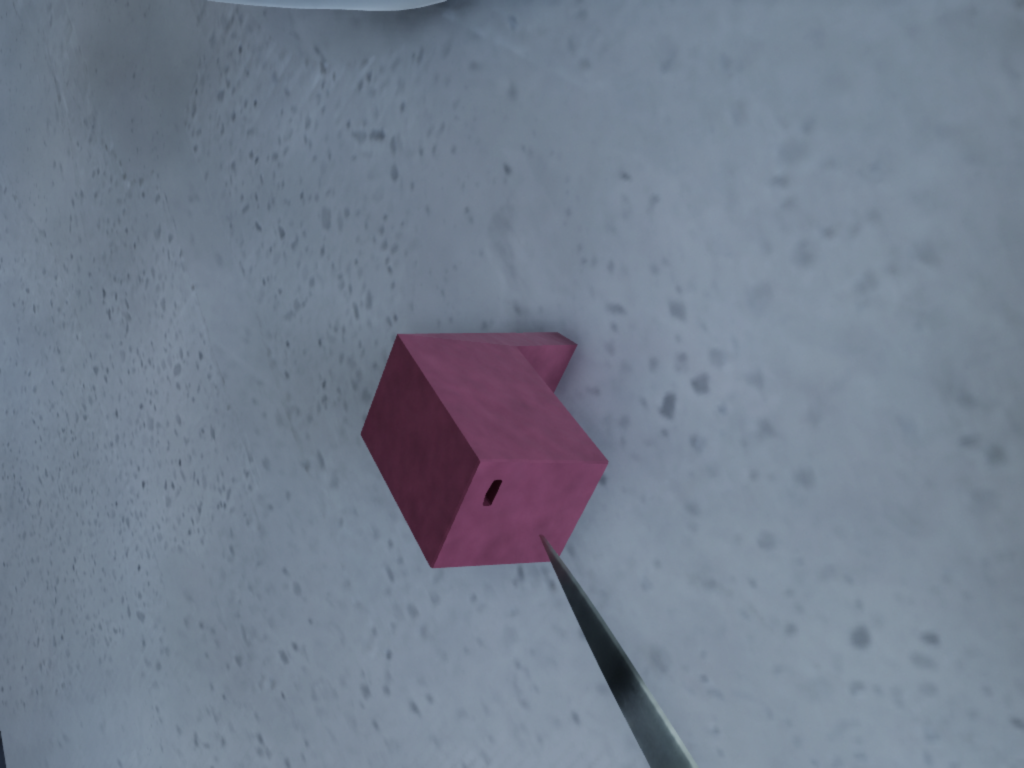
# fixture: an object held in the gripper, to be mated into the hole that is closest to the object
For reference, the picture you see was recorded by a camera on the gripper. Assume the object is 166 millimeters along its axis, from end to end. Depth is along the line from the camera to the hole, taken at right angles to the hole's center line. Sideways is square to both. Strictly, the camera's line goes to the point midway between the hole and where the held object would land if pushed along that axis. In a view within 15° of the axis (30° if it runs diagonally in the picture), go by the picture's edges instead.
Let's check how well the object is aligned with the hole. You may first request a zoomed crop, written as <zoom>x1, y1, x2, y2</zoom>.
<zoom>410, 450, 650, 690</zoom>
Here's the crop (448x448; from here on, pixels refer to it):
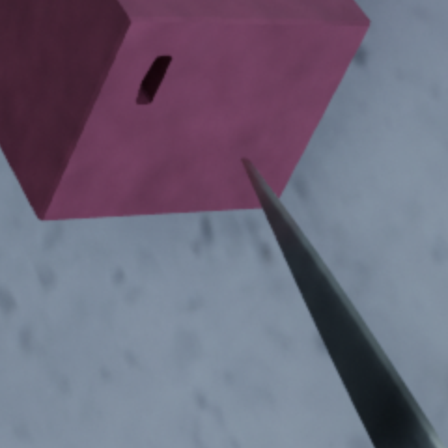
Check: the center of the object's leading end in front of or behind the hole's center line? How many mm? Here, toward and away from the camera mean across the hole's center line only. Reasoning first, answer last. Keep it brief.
Leading end at [244, 157], hole at [152, 80]
Gap along the axis ≈ 7.1 mm
Pushed straight in, it lands at [207, 101]
Its miss has a component of 48.4 px away from the viewer
Scale that way ≈ 7.38 px/mm
Offset = 48.4 / 7.38 = 6.6 mm
Answer: 6.6 mm behind
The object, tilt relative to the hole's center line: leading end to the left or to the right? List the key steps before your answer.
Leading end at [244, 157]
20 mm back along its center line: [346, 342]
If it were straight, that would be at [365, 338]
The difference has a component of 17.5 px to the left
At about 13.3 px/mm, that's 17.5 / 13.3 = 1.3 mm
Its tail end leans asin(1.3 / 20) = 4° that way, so its leading end points to the right
Answer: right
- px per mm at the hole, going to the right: 12.0
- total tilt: 5 degrees
